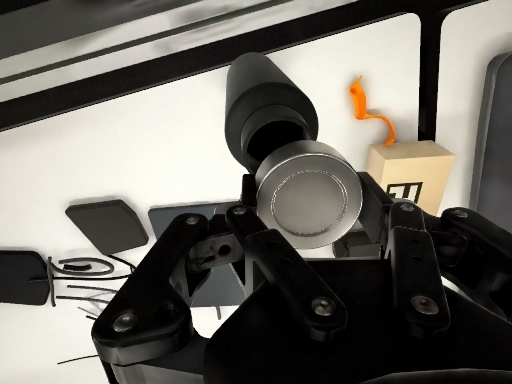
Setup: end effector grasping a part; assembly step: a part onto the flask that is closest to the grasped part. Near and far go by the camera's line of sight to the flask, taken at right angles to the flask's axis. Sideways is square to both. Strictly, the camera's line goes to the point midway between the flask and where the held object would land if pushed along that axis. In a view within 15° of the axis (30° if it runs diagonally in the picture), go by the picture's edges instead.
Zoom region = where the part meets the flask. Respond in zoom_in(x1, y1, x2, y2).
zoom_in(220, 90, 380, 250)
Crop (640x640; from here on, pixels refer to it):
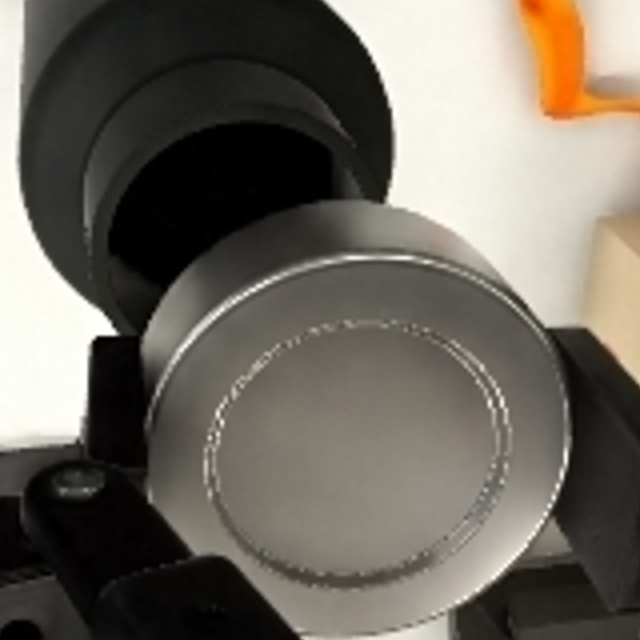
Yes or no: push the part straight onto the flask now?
No. Swing the part's back end 5° away from the viewer, pivoting on its leading end. Move the part 4.9 mm to the left and 12.3 mm toward the viewer. Then push it straight on.
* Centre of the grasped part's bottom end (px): (329, 390)
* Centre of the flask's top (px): (239, 253)
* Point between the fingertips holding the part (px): (330, 377)
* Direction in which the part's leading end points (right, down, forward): [-0.02, -0.43, 0.90]
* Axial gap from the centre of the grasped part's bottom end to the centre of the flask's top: 28.8 mm
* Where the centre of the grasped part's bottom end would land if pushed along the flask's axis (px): (293, 305)
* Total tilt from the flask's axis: 5°
